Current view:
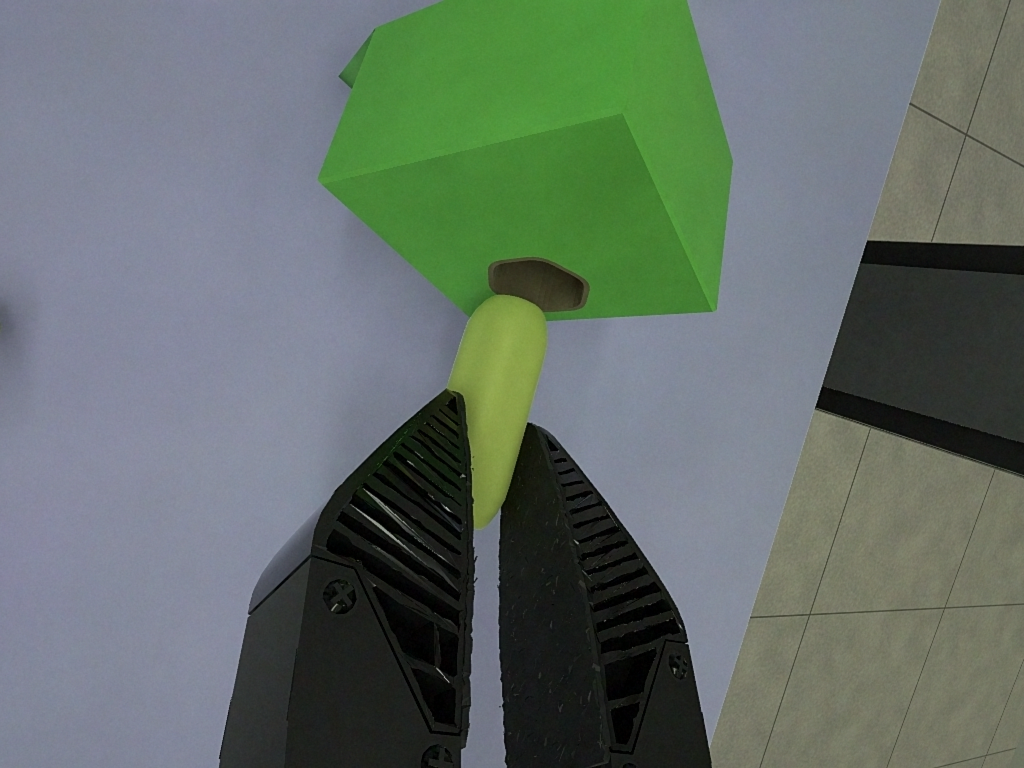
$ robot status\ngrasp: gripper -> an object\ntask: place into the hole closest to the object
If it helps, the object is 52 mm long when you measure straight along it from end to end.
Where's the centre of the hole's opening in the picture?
(537, 286)
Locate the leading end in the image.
(516, 306)
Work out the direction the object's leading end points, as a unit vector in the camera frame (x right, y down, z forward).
[0.27, -0.93, 0.24]
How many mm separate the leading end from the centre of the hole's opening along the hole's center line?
5.2 mm
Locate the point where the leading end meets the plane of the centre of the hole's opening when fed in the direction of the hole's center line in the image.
(520, 287)
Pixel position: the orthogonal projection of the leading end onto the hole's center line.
(533, 305)
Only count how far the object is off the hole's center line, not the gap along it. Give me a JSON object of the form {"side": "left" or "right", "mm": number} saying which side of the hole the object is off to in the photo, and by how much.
{"side": "left", "mm": 3.9}
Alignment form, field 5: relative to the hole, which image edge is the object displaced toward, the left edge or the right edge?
Left edge
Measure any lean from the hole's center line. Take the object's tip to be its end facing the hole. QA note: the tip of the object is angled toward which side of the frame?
Right
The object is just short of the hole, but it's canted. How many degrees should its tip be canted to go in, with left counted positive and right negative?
+3°
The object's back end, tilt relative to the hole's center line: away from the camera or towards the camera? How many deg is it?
Away, 6°
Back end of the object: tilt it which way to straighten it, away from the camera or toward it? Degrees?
Toward the camera, 6°
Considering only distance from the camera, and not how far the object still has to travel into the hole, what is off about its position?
It is too far from the camera
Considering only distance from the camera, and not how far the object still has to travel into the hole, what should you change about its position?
Move it closer to the camera
